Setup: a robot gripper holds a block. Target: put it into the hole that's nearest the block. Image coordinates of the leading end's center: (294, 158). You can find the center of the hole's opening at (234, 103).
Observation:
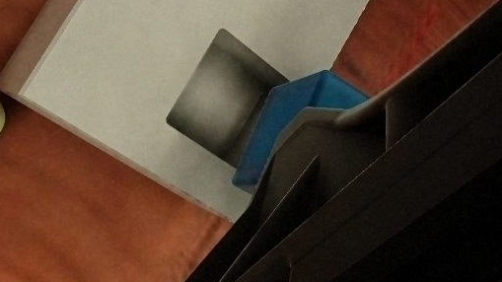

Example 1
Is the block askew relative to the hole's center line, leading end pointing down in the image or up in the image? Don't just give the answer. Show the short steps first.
Leading end at (294, 158)
10 mm back along its center line: (311, 156)
If it were straight, that would be at (313, 164)
The difference has a component of 6.7 px up in the image
At about 3.61 px/mm, that's 6.7 / 3.61 = 1.9 mm
Its tail end leans asin(1.9 / 10) = 11° that way, so its leading end points down in the image
=> Down

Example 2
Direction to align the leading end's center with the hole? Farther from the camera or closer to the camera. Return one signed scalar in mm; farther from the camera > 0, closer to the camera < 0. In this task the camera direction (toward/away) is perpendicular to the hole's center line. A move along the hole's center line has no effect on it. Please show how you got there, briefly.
Leading end at (294, 158), hole at (234, 103)
Gap along the axis ≈ 12.9 mm
Pushed straight in, it lands at (271, 152)
Its miss has a component of 46.2 px farther from the camera
Scale that way ≈ 2.9 px/mm
Offset = 46.2 / 2.9 = 15.9 mm
=> -15.9

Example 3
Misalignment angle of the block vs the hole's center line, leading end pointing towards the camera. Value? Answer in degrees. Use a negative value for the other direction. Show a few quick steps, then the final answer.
Leading end at (294, 158)
10 mm back along its center line: (311, 156)
If it were straight, that would be at (313, 164)
The difference has a component of 3.5 px closer to the camera
At about 2.93 px/mm, that's 3.5 / 2.93 = 1.2 mm
Its tail end leans asin(1.2 / 10) = 7° that way, so its leading end points farther from the camera
=> -7

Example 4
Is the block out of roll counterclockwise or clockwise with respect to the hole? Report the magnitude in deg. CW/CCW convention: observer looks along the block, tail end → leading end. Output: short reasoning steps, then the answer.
Across its leading end, its midline runs from (274, 207) to (313, 111)
Matched to the hole, that would run from (271, 205) to (315, 113)
So it's rolled about 4° counterclockwise
=> 4 deg counterclockwise

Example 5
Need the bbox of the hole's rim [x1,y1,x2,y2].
[163, 25, 298, 176]

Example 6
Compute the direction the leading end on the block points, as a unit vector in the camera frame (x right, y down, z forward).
[-0.45, 0.03, 0.89]
